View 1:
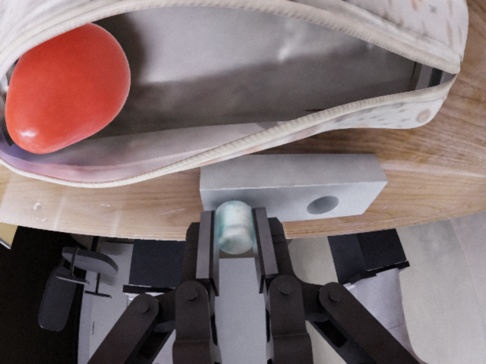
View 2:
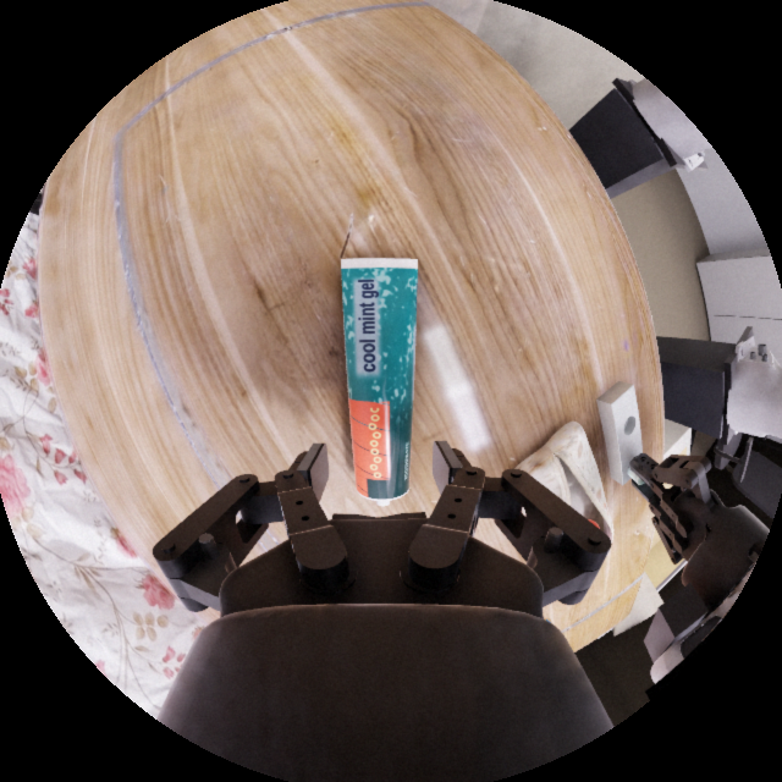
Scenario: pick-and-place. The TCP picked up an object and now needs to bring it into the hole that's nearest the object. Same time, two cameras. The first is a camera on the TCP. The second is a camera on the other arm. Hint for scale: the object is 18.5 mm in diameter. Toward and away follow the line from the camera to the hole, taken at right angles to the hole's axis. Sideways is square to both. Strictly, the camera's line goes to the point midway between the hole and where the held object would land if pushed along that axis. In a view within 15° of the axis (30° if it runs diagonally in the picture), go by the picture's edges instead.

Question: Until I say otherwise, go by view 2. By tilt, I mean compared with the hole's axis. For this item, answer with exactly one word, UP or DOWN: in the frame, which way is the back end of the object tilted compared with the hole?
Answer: DOWN
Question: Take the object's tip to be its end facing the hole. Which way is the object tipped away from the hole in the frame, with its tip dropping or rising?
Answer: rising
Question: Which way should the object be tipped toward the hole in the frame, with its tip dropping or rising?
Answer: dropping
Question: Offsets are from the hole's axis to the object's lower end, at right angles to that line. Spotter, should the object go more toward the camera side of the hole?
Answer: No
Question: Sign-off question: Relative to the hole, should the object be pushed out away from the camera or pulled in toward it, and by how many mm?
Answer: Out away from the camera, 2.8 mm
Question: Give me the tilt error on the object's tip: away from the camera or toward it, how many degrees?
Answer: Away from the camera, 8.3°
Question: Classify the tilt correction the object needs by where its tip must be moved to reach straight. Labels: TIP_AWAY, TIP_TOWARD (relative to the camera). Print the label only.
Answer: TIP_TOWARD
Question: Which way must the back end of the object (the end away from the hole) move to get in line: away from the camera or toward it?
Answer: Away from the camera
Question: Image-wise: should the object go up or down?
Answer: Up
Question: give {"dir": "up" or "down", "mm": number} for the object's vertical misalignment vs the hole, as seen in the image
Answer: {"dir": "down", "mm": 3.5}
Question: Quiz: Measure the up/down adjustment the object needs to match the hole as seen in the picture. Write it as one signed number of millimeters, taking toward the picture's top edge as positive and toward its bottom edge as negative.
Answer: +3.5 mm
